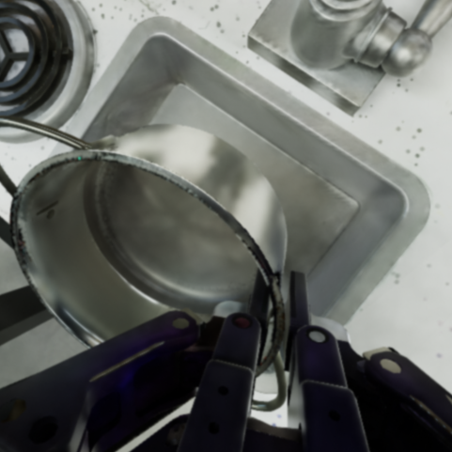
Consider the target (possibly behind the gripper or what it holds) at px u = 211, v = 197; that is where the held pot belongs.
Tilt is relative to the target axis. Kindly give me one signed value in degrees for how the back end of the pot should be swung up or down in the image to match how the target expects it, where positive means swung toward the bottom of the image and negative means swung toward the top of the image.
-29.0°

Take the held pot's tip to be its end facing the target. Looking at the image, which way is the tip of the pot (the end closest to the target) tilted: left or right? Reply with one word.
right

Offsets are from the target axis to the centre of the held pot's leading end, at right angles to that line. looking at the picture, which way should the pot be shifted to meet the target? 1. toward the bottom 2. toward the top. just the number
2

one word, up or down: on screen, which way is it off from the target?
down

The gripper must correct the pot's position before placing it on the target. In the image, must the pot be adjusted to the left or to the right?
To the right

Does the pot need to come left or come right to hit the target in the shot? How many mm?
Right, 7 mm

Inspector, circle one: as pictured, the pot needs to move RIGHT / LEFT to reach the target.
Right
